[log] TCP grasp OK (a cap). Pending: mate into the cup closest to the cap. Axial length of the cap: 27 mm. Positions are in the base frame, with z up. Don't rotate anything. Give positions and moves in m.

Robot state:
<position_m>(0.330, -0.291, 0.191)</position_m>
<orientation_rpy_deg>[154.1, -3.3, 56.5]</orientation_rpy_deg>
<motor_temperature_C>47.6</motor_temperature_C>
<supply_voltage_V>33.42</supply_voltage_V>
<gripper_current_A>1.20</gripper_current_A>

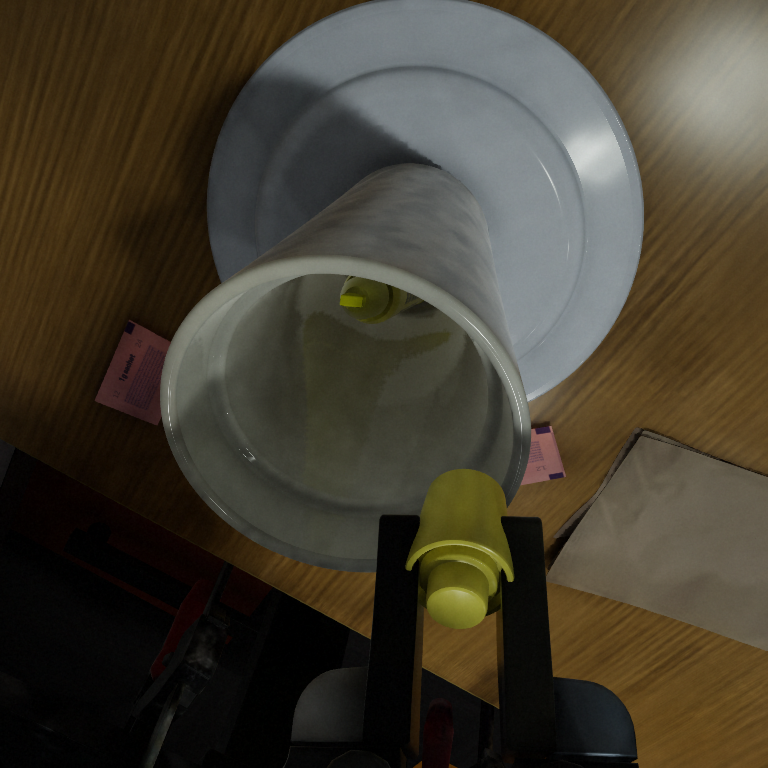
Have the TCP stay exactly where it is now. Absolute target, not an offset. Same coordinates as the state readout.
(0.330, -0.291, 0.191)
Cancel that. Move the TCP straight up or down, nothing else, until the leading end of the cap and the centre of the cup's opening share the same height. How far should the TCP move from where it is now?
(0.000, 0.000, -0.028)
